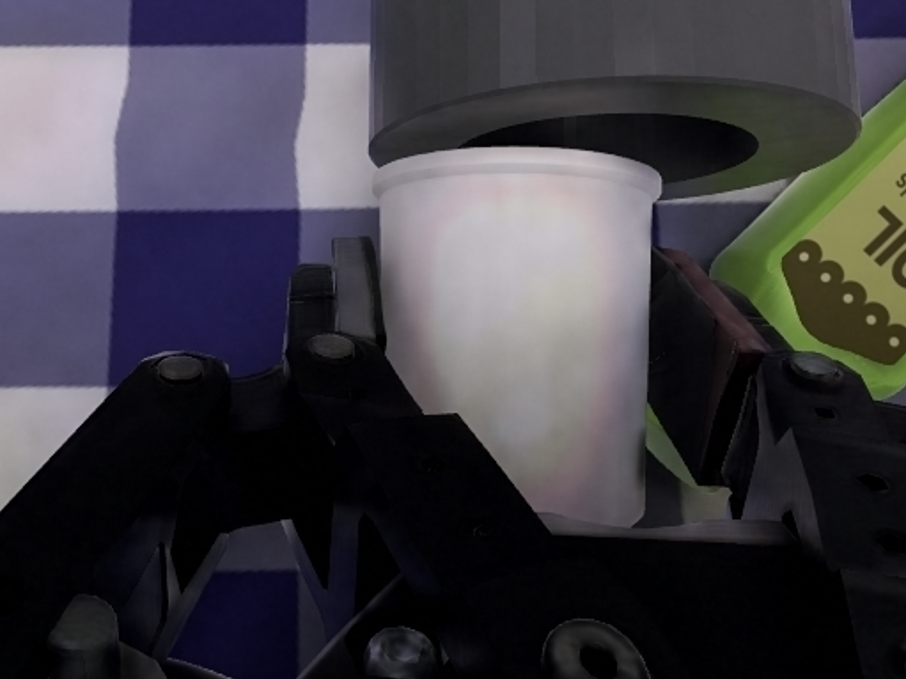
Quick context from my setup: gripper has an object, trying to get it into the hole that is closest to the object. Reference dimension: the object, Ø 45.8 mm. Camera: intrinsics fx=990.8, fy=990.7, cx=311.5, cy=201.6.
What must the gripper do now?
Shift the object 14 mm to the right and 1 mm nearer to the camera. Then guide it straight in.
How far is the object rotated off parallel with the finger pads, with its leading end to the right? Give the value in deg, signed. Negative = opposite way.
1
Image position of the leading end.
(512, 180)
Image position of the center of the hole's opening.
(599, 157)
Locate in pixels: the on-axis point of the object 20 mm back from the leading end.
(511, 303)
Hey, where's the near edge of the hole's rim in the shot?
(605, 113)
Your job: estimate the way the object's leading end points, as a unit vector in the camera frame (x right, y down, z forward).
[0.05, -0.98, 0.19]
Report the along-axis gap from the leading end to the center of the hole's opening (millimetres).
3 mm
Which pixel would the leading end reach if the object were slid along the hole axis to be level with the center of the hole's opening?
(512, 162)
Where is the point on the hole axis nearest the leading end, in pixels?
(599, 176)
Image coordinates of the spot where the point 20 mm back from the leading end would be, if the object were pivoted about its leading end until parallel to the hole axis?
(514, 303)
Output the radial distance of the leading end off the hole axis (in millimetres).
14 mm
